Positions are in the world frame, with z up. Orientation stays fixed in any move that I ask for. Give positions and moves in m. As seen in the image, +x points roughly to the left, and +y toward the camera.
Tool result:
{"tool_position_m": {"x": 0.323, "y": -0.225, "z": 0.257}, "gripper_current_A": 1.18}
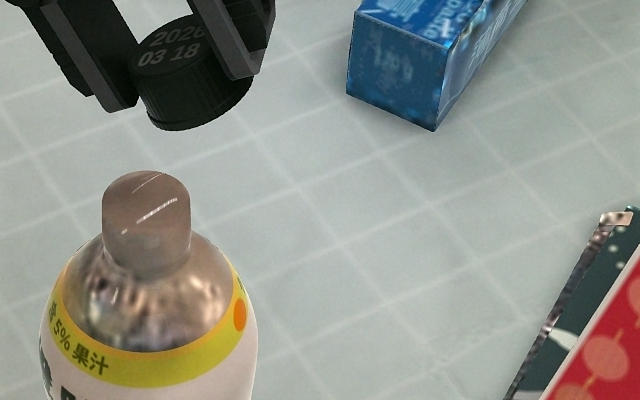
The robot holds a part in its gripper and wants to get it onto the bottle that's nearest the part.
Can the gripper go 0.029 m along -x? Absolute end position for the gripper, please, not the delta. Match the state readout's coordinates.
{"x": 0.294, "y": -0.225, "z": 0.257}

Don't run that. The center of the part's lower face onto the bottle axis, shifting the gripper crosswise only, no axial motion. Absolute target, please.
{"x": 0.339, "y": -0.225, "z": 0.257}
